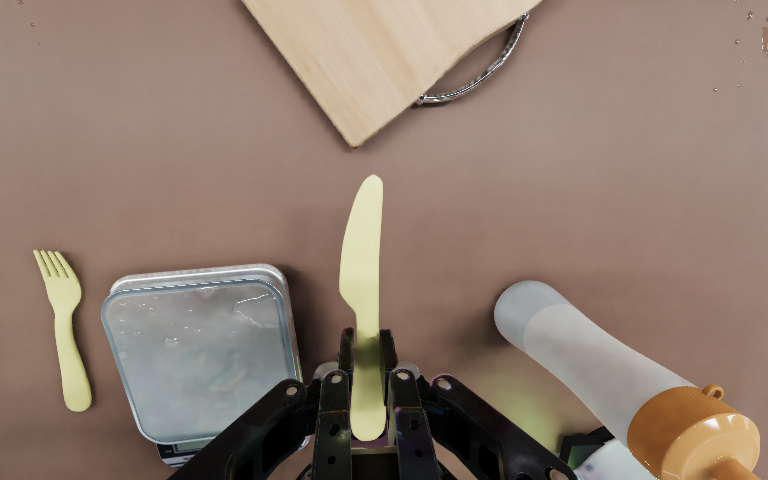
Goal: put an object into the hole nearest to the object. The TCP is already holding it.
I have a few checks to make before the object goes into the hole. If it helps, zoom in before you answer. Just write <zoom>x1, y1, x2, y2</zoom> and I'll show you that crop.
<zoom>290, 300, 450, 460</zoom>
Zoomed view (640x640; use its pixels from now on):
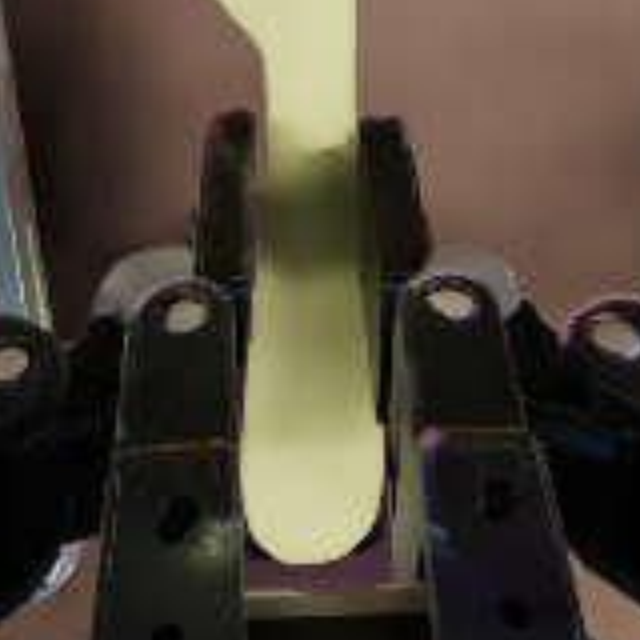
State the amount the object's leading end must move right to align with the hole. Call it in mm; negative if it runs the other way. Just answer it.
0.0
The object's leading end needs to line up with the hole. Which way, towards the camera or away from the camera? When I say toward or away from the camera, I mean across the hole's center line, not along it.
Away
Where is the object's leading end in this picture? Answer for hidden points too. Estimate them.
(312, 558)
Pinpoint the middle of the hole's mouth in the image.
(313, 538)
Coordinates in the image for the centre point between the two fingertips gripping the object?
(313, 179)
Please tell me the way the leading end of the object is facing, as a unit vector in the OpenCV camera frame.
[-0.02, 0.98, 0.21]
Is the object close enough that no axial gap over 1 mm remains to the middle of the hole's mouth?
Yes
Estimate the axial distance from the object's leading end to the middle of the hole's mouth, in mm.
0.1 mm
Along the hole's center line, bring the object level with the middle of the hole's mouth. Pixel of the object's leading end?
(312, 559)
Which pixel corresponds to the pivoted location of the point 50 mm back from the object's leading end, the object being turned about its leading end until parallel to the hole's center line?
(313, 299)
